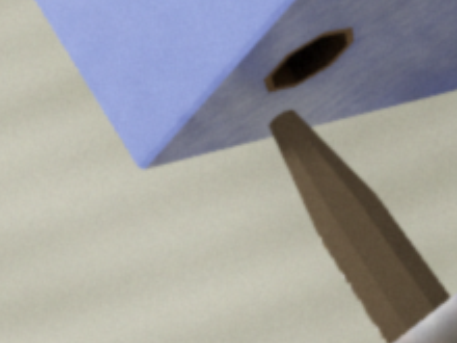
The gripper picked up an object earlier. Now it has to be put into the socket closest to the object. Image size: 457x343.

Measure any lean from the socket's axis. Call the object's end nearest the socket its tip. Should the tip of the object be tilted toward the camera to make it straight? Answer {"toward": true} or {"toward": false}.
{"toward": true}
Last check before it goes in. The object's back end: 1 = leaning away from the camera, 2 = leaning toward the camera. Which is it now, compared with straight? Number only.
2
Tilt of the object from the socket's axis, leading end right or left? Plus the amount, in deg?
Left, 2 deg
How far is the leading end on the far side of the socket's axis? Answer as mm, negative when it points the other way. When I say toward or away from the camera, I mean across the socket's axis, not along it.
0.5
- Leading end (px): [280, 117]
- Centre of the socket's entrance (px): [309, 60]
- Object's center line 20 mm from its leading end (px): [395, 286]
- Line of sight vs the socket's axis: 72 deg
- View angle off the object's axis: 68 deg
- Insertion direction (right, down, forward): [-0.54, -0.83, 0.15]
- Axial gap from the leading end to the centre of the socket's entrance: 3.0 mm
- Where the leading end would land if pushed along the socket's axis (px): [263, 91]
